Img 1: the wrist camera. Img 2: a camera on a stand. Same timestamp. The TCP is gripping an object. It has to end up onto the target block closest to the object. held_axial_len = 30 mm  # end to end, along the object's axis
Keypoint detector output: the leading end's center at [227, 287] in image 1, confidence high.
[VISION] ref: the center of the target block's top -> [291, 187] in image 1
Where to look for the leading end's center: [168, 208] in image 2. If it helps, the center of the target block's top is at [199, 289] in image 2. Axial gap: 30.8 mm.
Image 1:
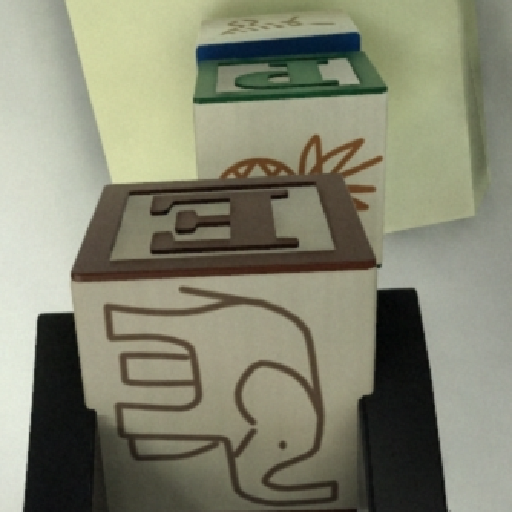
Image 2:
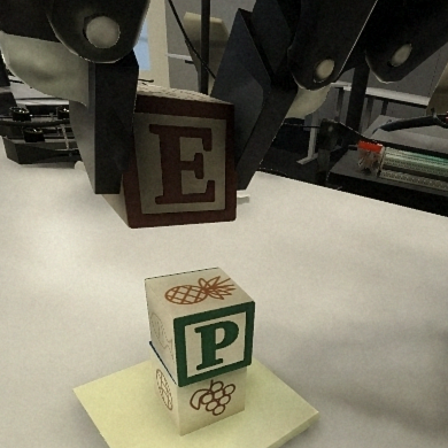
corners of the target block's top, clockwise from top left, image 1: [191, 98], [390, 86], [383, 269], [202, 277]
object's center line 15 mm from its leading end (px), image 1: [227, 338]
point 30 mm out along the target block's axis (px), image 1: [303, 261]
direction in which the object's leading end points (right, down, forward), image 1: [0.04, -0.45, 0.89]
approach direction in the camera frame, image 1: [0.05, -0.47, 0.88]
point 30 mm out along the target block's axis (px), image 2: [197, 205]
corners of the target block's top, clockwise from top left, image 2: [143, 278], [220, 266], [256, 301], [173, 320]
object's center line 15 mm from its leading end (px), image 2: [164, 153]
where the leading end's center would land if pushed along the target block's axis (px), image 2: [174, 298]
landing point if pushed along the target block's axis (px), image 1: [228, 207]
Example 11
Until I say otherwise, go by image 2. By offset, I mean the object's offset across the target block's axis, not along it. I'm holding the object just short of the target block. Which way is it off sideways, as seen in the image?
Left.
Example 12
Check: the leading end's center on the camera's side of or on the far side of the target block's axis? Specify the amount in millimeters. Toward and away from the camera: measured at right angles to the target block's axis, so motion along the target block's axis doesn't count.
6.1 mm to the camera's side
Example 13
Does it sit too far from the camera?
No.
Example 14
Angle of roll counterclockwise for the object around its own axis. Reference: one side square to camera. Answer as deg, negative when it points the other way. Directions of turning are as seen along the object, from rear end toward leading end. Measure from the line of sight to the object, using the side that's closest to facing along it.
18
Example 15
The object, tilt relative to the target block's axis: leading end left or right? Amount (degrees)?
0°
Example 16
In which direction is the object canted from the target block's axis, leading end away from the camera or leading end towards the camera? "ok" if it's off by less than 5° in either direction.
ok
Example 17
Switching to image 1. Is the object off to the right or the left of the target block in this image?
The left
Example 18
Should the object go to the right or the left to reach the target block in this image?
The right
